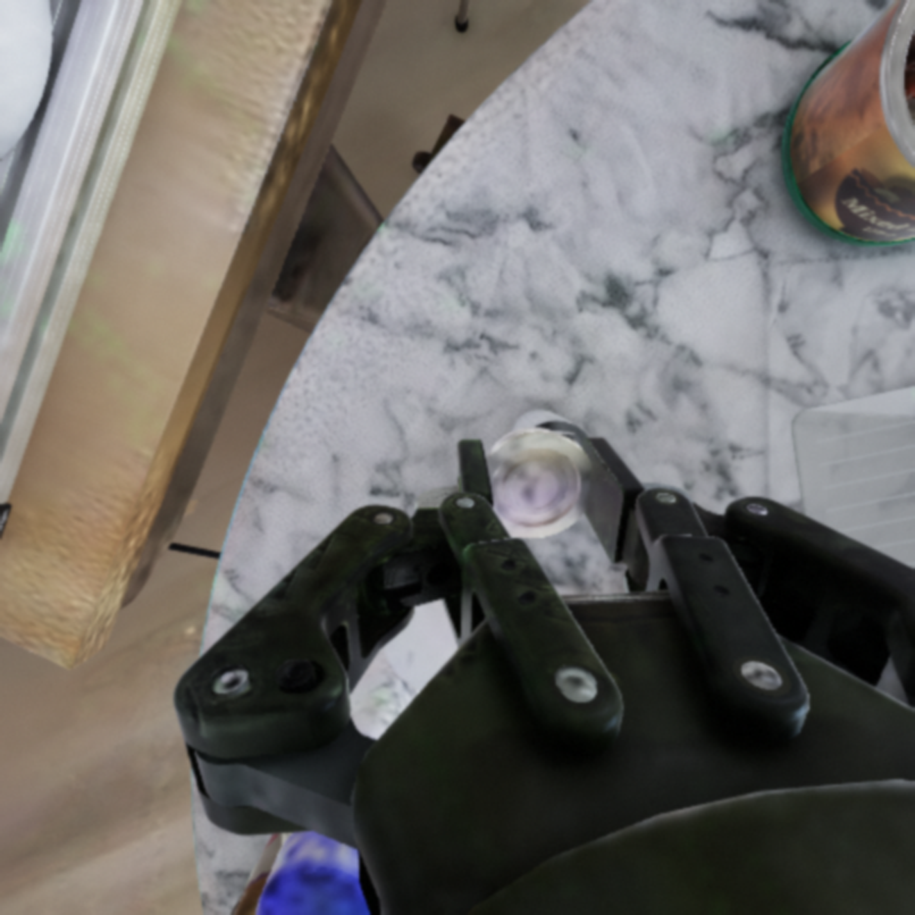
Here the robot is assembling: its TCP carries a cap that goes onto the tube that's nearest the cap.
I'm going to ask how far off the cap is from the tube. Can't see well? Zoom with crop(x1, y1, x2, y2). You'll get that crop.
crop(420, 380, 630, 590)
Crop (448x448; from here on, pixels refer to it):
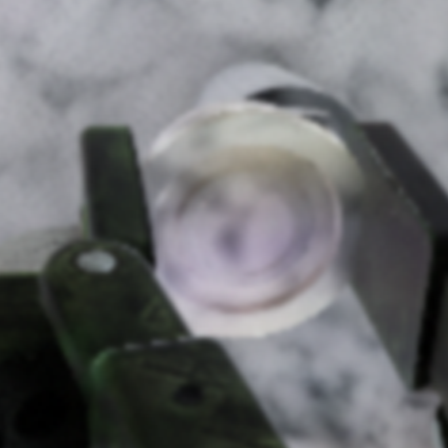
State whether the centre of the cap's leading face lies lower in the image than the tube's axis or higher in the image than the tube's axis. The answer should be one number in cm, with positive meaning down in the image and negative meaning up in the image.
-0.08
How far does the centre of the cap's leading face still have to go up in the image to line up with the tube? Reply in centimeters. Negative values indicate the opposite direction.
-0.08
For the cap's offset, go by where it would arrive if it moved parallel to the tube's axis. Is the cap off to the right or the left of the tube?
It's off to the left.
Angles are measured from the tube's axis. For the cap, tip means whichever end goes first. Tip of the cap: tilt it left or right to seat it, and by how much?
Right by 5°
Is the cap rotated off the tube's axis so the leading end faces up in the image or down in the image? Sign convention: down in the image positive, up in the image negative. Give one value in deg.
-19
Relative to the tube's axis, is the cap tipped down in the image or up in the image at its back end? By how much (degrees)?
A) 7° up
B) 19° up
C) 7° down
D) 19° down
D
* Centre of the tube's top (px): (296, 185)
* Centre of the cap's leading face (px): (232, 188)
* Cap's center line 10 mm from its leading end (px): (242, 222)
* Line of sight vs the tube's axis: 11°
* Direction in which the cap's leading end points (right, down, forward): [-0.02, -0.45, 0.89]
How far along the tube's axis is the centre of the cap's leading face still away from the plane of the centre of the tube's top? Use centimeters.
Unclear when looking along the axis: probably 0.00 to 1.60 cm. A side view would help.
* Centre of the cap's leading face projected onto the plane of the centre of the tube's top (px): (229, 179)
